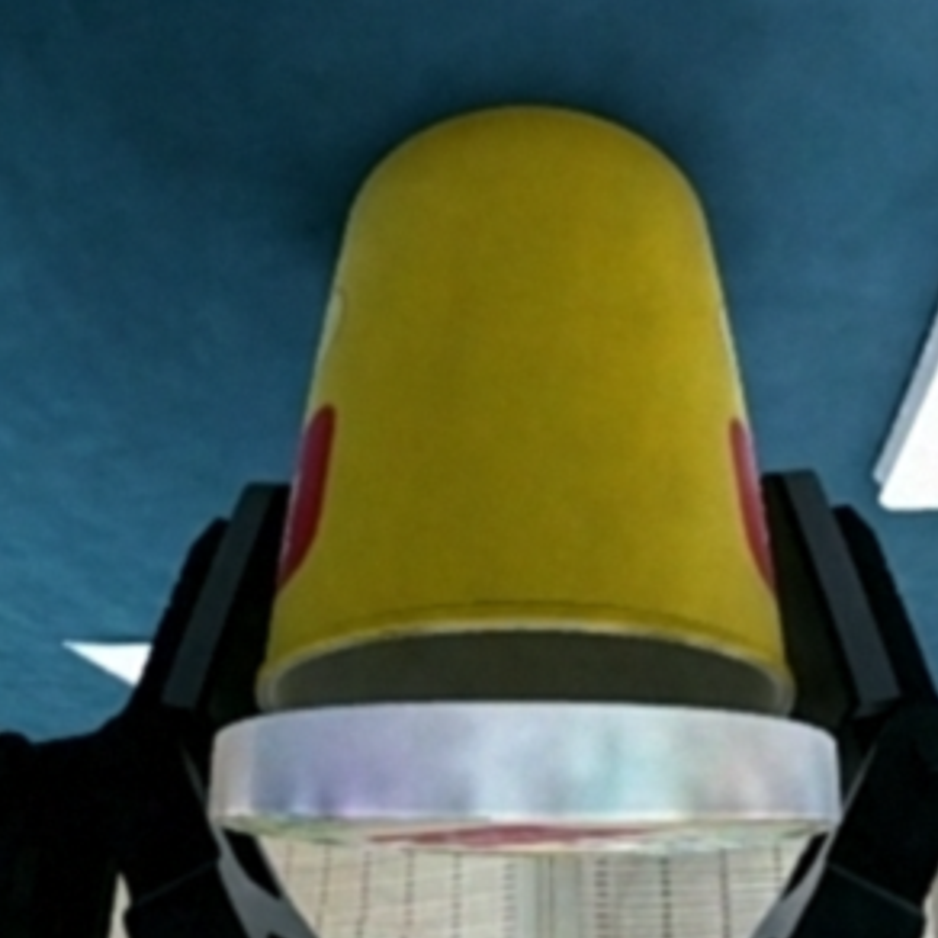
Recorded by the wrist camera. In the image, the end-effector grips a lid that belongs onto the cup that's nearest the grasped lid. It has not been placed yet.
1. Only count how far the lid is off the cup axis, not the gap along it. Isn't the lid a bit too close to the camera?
Yes
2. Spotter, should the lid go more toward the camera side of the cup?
No
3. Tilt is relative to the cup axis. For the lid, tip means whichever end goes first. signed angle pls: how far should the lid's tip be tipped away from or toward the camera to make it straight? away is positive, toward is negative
+4.7°
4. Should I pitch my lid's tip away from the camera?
Yes.
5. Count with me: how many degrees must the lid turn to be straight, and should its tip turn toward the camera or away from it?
4.7 degrees, away from the camera.
